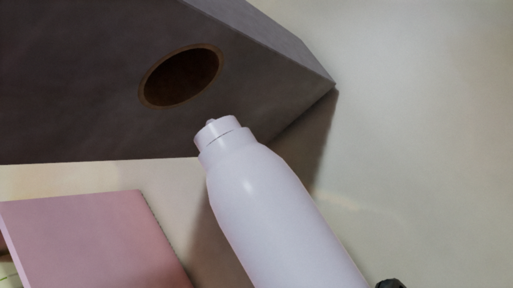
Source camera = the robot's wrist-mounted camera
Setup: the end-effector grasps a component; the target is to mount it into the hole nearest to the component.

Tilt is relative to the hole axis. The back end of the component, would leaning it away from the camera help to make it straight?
No
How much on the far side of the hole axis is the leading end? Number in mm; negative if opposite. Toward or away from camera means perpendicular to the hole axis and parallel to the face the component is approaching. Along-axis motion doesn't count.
-0.2
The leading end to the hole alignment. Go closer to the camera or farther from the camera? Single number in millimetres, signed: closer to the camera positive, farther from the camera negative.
-0.2
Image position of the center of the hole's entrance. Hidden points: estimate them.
(183, 79)
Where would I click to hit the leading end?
(208, 119)
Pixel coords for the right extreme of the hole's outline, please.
(218, 57)
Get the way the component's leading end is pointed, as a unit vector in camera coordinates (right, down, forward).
[-0.53, -0.82, 0.23]
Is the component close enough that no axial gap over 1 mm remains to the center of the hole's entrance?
no
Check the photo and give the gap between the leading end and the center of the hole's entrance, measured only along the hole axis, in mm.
14.8 mm
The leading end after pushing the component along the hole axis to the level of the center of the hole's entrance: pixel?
(182, 78)
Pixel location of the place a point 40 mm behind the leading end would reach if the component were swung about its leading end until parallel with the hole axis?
(293, 251)
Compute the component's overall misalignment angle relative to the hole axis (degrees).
4°
